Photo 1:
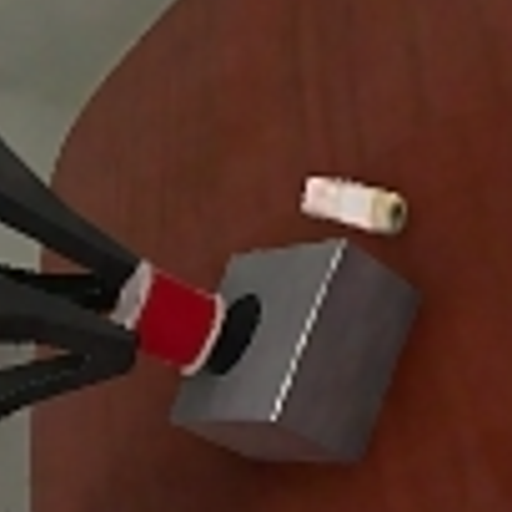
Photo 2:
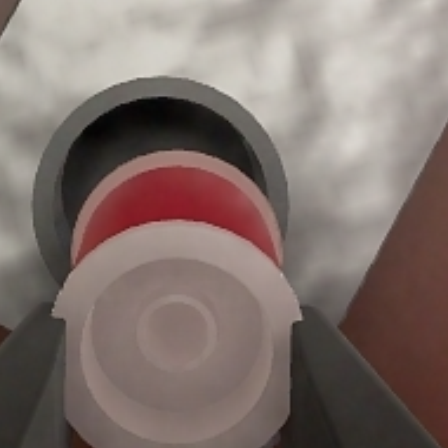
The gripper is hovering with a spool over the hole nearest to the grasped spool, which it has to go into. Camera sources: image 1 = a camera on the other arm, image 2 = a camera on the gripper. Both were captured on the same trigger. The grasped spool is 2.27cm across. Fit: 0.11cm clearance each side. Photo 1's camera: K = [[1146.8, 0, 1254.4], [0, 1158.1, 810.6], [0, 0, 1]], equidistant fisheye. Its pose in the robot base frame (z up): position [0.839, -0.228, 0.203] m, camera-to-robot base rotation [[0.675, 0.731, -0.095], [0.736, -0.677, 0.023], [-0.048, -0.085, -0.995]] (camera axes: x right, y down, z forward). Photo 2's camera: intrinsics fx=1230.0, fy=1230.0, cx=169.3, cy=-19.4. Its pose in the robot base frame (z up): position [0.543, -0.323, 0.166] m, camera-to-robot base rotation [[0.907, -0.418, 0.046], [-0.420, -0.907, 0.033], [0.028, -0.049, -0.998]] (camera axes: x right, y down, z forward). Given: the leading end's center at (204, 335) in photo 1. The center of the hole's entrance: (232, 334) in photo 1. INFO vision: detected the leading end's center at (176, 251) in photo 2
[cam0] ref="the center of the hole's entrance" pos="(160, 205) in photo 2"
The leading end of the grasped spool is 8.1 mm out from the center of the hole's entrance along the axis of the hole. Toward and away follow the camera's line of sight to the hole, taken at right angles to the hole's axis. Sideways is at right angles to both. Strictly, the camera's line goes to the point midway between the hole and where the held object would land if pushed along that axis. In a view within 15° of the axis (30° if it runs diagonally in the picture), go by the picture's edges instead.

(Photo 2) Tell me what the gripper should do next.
Swing the spool's back end 8° up in the image, pivoting on its leading end. Move the spool 1.6 mm left and 3.9 mm up in the image. Then slide it straight in.
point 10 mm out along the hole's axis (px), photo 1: (208, 320)
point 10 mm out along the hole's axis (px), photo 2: (162, 217)
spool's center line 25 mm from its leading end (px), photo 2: (176, 340)
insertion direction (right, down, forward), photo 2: [-0.03, 0.05, 1.00]
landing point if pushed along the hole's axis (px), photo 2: (174, 239)
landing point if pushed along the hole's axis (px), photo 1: (224, 345)

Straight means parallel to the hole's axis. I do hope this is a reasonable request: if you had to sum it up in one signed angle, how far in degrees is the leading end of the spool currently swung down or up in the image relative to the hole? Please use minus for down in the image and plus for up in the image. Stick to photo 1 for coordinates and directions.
+4°

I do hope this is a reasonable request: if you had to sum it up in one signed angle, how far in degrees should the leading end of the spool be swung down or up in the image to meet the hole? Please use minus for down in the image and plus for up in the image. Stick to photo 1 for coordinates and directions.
-4°
